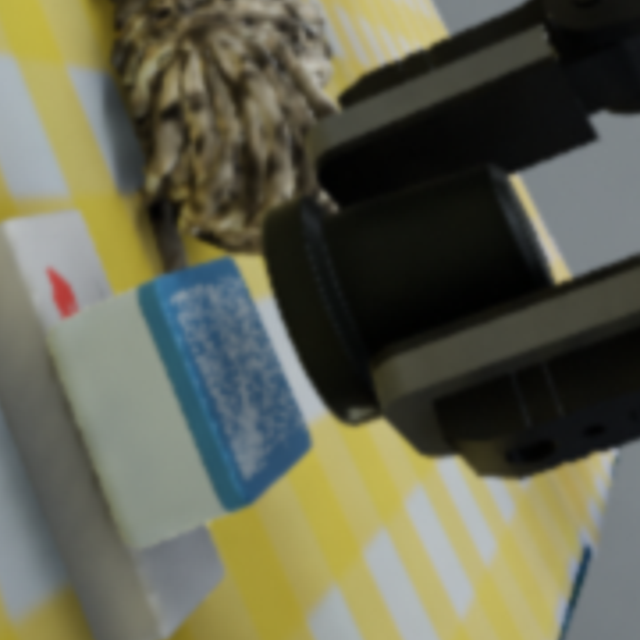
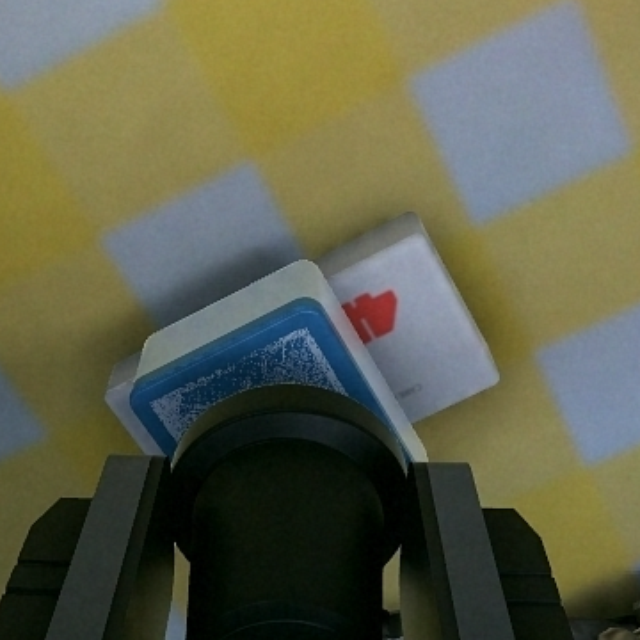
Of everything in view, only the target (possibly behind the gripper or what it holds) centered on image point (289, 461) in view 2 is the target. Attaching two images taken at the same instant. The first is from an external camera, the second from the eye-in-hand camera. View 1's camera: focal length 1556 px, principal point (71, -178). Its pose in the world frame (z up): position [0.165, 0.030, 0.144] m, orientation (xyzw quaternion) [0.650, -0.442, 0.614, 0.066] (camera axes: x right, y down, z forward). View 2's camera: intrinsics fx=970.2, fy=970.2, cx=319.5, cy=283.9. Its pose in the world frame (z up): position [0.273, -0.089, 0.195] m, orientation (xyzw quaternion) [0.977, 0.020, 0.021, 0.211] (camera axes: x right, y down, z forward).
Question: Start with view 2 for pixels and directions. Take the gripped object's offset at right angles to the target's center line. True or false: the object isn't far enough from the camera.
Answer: True

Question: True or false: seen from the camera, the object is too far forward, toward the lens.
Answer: True
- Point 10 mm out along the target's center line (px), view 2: (290, 503)
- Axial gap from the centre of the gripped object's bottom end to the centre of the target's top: 13.3 mm

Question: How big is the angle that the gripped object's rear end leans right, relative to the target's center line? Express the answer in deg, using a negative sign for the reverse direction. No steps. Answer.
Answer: -1

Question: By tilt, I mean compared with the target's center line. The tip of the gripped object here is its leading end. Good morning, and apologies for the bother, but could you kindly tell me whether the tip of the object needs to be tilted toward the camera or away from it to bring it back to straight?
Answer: Away

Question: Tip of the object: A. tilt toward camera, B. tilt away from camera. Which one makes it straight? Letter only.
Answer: B
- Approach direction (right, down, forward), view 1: [-0.86, 0.46, 0.24]
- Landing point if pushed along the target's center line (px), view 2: (288, 424)
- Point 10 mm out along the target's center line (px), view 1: (302, 341)
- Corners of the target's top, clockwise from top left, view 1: (153, 276), (233, 251), (317, 446), (250, 511)
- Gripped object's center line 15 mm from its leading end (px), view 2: (286, 558)
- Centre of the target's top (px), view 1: (241, 367)
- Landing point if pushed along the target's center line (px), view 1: (222, 352)
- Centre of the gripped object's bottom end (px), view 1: (306, 316)
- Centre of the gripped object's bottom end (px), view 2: (288, 479)

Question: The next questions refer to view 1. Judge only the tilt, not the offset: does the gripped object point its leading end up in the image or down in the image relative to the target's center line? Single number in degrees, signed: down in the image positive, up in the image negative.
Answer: -2

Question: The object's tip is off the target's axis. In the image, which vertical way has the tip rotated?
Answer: Up

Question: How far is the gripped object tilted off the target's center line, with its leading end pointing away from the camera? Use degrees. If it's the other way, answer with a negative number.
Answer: -1

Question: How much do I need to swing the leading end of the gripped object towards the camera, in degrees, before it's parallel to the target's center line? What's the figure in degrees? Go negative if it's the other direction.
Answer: -1
